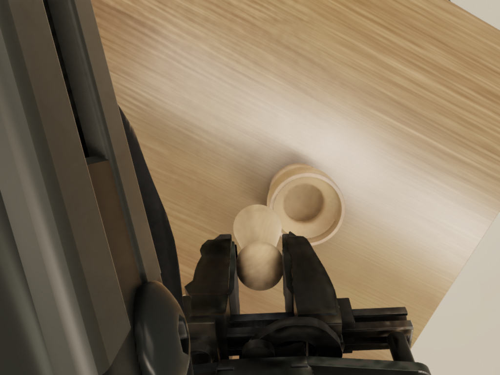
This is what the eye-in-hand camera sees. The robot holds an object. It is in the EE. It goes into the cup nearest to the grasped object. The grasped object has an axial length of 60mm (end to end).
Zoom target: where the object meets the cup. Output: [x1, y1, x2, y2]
[80, 75, 380, 375]
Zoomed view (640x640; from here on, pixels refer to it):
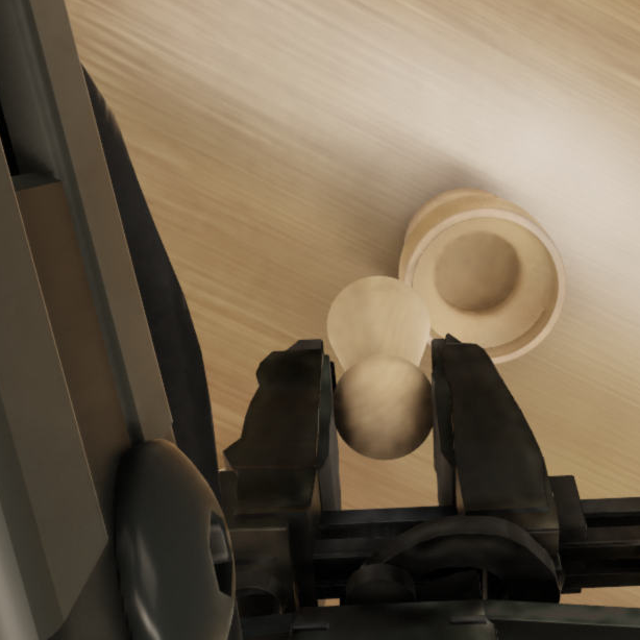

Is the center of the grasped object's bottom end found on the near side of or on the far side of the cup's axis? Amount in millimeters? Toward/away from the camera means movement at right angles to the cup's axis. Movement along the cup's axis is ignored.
near side, 12.0 mm

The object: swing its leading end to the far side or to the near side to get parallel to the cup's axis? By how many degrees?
far side, 1 deg

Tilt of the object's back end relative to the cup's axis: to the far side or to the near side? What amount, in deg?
far side, 1 deg

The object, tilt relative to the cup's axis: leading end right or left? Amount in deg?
0 deg

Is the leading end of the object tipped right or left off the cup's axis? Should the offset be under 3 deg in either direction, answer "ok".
ok
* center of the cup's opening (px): [485, 288]
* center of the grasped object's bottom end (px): [378, 325]
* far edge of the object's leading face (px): [391, 372]
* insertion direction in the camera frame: [0.00, -0.21, 0.98]
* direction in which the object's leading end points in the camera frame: [-0.01, -0.23, 0.97]
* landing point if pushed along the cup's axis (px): [376, 275]
